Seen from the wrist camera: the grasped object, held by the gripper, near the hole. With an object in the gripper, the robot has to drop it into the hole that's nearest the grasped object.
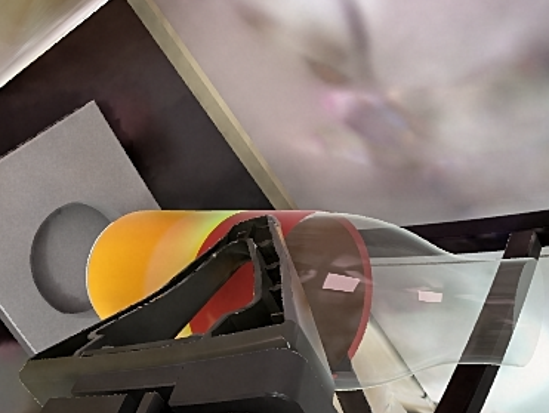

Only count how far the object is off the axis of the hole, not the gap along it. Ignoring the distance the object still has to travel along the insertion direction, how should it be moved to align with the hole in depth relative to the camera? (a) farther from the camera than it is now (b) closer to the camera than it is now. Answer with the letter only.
b
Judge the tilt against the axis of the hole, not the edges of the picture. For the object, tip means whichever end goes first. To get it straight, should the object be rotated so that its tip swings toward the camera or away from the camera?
Away from the camera
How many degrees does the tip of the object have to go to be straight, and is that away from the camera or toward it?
7°, away from the camera
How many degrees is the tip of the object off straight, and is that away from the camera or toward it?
7°, toward the camera
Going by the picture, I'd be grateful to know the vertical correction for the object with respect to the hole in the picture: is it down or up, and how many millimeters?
Up, 3.3 mm
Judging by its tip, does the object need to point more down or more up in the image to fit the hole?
down
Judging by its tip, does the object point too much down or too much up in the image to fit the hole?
up
